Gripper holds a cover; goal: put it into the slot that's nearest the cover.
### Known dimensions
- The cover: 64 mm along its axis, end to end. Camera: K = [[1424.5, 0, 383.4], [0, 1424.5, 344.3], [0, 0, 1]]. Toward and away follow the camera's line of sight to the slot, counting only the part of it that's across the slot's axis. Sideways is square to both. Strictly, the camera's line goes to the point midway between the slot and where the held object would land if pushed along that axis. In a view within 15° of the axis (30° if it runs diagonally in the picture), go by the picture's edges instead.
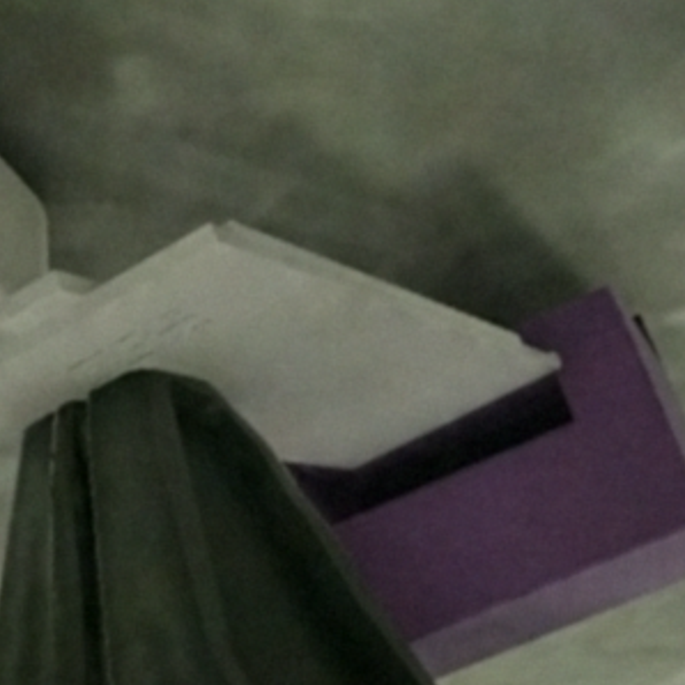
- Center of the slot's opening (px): [431, 446]
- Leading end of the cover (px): [455, 412]
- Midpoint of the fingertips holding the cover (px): [237, 470]
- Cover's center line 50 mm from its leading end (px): [162, 344]
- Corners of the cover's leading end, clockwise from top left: [353, 453], [556, 353], [563, 370], [359, 469]
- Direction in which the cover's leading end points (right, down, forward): [0.43, 0.13, 0.89]
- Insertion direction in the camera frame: [0.32, 0.22, 0.92]
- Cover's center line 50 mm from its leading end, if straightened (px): [244, 274]
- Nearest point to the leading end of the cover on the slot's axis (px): [426, 443]
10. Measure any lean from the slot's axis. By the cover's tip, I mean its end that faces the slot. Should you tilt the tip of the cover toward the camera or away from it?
away
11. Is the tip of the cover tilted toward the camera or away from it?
toward
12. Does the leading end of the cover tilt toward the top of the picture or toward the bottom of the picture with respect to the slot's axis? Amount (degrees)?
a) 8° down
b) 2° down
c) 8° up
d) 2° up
c
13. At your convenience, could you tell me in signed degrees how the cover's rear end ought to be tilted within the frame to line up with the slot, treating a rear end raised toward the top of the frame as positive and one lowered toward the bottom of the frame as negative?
+8°
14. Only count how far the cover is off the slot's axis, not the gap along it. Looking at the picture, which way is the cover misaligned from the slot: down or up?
Up
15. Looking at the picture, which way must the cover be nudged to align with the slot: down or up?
Down
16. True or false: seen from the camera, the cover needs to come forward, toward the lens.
False
